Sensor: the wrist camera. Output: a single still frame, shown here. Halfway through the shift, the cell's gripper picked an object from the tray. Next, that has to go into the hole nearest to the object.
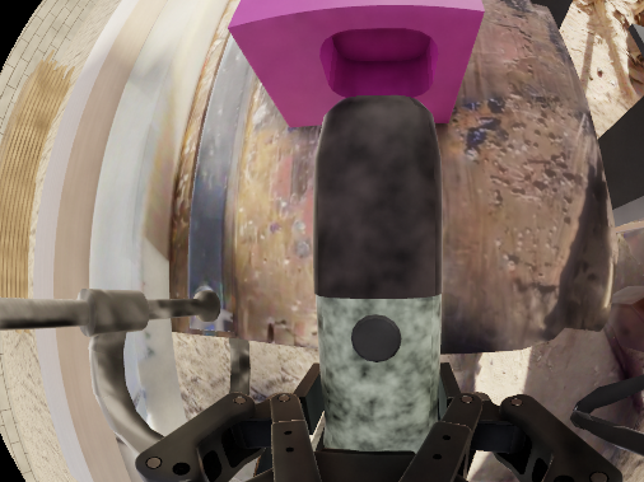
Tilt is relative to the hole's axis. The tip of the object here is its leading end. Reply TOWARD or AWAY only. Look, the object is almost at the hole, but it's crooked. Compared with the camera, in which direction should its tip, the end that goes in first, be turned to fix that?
AWAY

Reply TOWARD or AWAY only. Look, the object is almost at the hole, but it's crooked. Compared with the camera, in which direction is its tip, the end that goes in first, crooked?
TOWARD
